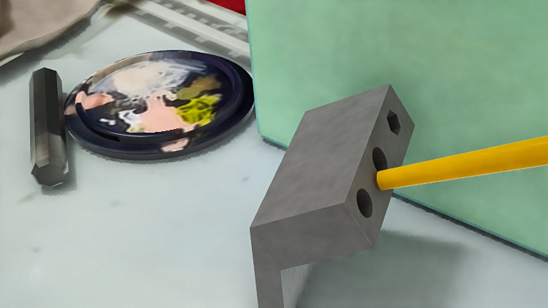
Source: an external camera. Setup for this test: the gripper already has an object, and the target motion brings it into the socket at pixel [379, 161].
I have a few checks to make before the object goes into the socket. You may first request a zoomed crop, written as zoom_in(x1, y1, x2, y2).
zoom_in(330, 110, 440, 220)
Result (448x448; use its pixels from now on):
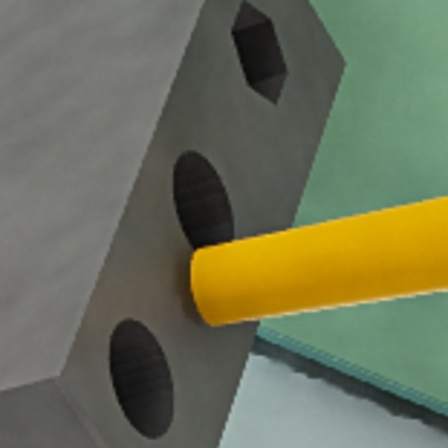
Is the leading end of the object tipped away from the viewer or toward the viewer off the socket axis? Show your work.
If it were straight, the object would be seen about 63° from end-on
It's seen about 67° from end-on
Its tail end leans 67 - 63 = 4° away from the viewer, so its leading end points toward the viewer
=> Toward
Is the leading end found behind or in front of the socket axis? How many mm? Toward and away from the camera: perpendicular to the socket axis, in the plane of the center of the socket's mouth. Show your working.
Leading end at [207, 287], socket at [203, 207]
Gap along the axis ≈ 1.4 mm
Pushed straight in, it lands at [192, 291]
Its miss has a component of 33.7 px toward the viewer
Scale that way ≈ 5.74 px/mm
Offset = 33.7 / 5.74 = 5.9 mm
=> 5.9 mm in front
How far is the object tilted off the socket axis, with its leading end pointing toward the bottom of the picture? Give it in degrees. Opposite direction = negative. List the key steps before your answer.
Leading end at [207, 287]
10 mm back along its center line: [323, 266]
If it were straight, that would be at [317, 256]
The difference has a component of 10.7 px toward the bottom of the picture
At about 12.77 px/mm, that's 10.7 / 12.77 = 0.8 mm
Its tail end leans asin(0.8 / 10) = 5° that way, so its leading end points toward the top of the picture
=> -5
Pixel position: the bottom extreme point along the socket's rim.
[220, 264]
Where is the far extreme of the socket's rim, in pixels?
[229, 200]
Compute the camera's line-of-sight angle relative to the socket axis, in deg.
63
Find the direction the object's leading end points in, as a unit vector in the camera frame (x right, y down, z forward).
[-0.86, 0.18, 0.48]
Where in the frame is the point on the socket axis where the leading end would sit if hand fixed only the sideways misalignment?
[218, 203]
